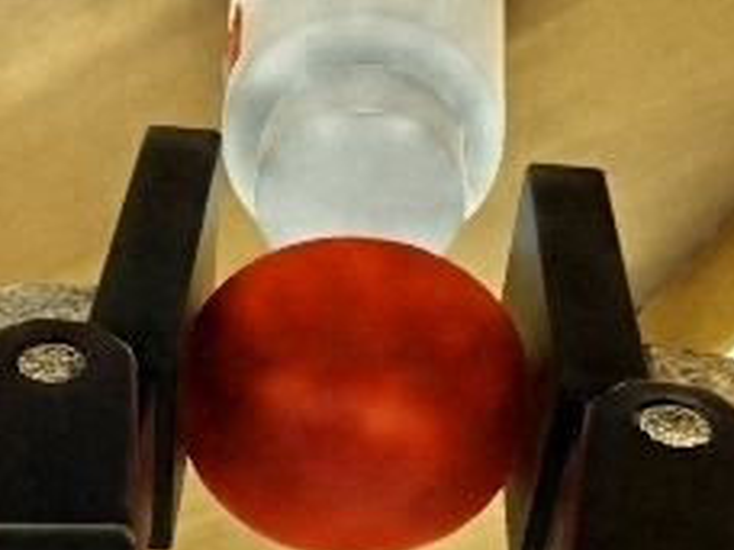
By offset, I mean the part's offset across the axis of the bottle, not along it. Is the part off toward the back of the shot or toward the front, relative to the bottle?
Toward the front
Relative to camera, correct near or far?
Far
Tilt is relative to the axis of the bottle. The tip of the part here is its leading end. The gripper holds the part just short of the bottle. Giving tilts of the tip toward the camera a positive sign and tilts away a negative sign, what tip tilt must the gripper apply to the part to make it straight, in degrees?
+2.7°
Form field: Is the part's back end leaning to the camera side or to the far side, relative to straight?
The back end leans 2.7° to the camera side.
